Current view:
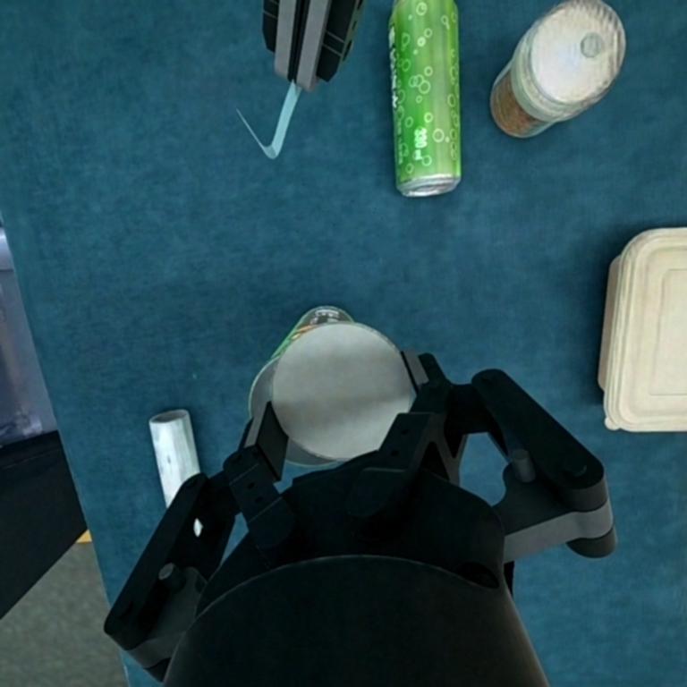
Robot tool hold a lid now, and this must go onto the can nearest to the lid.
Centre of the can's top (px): (311, 408)
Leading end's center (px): (341, 389)
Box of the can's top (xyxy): [247, 346, 375, 467]
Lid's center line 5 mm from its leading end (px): (340, 392)
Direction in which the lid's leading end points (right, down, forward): [0.08, -0.14, 0.99]
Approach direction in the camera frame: [0.00, -0.20, 0.98]
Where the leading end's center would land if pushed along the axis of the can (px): (341, 386)
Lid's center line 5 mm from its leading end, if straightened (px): (341, 392)
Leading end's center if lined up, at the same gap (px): (310, 413)
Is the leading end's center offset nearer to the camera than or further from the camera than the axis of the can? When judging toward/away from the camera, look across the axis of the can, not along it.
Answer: Nearer
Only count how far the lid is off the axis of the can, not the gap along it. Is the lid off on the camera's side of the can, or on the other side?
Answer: the camera's side
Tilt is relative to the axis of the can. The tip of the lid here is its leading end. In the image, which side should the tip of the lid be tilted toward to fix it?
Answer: Left
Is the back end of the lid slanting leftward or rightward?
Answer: It slants leftward.
